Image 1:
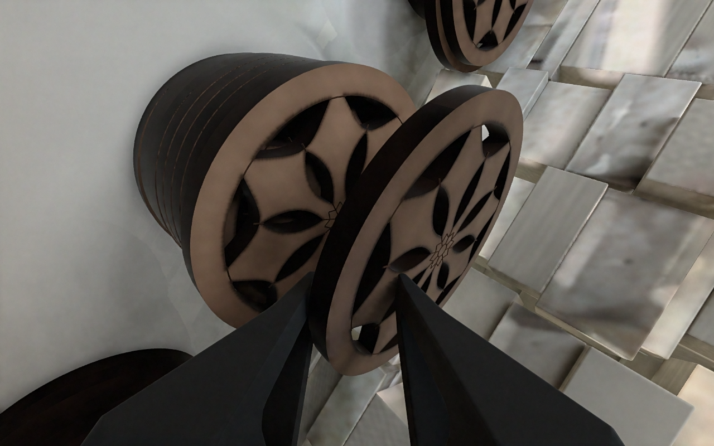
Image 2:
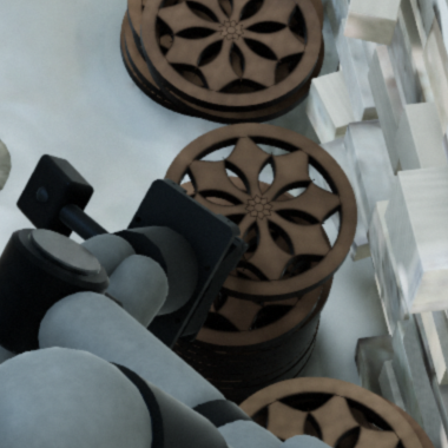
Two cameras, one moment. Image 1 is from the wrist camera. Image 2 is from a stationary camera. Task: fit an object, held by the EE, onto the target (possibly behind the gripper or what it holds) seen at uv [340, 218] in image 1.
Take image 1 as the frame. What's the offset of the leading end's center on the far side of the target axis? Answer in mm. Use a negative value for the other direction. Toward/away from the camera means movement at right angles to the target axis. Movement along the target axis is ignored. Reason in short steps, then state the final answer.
Image 1: leading end at (424, 240), target at (340, 218)
Image 2: leading end at (257, 214), target at (228, 259)
Let g be the gap along the axis, d the offset away from image 1's camera, and s the offset downward in image 1
s ≈ -12.3 mm
In image 1 it looks 39.1 mm out along the axis: 0.78 g + 0.63 d + 0.03 s = 39.1
In image 2 it looks 13.0 mm across the axis (right is positive): 0.93 d + 0.37 s = 13.0
Solving: g = 35.4 mm, d = 18.9 mm
So: +18.9
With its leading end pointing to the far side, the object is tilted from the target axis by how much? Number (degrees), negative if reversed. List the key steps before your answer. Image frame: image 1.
If it were straight, the object would be seen about 67° from end-on
It's seen about 69° from end-on
Its back end leans 69 - 67 = 2° to the far side, so its leading end points to the near side
So: -2
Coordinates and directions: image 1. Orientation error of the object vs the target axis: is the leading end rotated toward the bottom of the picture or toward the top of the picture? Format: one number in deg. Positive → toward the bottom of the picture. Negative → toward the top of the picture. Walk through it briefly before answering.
Leading end at (424, 240)
10 mm back along its center line: (442, 250)
If it were straight, that would be at (442, 250)
The difference has a component of 0.3 px toward the bottom of the picture
At about 2.2 px/mm, that's 0.3 / 2.2 = 0.1 mm
Its back end leans asin(0.1 / 10) = 1° that way, so its leading end points toward the top of the picture
So: -1
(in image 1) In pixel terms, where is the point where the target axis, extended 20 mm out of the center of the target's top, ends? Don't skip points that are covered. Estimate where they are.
(369, 237)
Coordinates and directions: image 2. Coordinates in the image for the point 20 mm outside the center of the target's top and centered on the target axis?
(231, 244)
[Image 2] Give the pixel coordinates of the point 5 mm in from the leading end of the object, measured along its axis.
(258, 210)
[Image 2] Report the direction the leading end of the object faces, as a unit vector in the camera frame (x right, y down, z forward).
[-0.09, 0.50, 0.86]
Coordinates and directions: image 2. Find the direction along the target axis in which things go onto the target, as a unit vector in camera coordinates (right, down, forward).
[-0.07, 0.51, 0.86]
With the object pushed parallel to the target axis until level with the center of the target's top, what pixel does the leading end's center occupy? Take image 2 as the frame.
(251, 240)
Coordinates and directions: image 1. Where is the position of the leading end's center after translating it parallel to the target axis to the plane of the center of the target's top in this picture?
(370, 209)
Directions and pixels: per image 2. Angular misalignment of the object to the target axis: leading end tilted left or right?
Left
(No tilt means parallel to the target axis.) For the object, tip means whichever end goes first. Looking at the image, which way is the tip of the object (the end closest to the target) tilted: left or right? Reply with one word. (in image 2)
left
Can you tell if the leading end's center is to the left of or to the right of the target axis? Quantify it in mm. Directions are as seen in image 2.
12.9 mm right
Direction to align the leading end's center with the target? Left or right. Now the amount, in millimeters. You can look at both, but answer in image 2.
12.9 mm left
